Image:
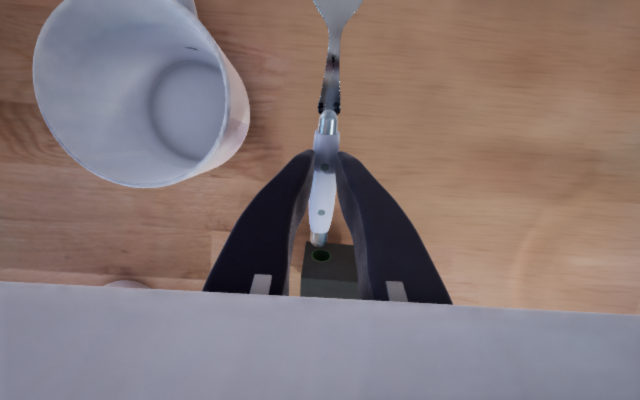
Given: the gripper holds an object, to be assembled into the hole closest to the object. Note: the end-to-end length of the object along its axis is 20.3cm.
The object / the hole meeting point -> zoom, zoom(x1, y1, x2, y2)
zoom(260, 160, 360, 260)
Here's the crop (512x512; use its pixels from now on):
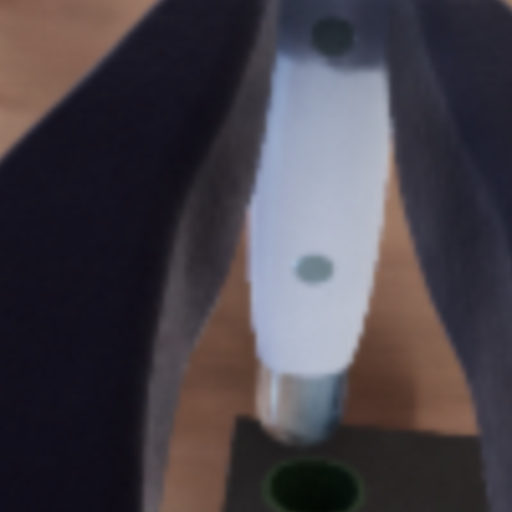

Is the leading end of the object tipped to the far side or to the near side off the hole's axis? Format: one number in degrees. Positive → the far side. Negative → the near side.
0.6

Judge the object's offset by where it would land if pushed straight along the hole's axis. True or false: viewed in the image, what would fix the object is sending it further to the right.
True

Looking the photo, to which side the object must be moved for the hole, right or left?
Right
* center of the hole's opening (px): (313, 489)
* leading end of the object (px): (298, 437)
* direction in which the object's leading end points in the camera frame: [-0.06, 0.79, 0.60]
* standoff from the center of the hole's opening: 11 mm
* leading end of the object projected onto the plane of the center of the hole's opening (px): (294, 487)
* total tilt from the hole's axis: 0.6°
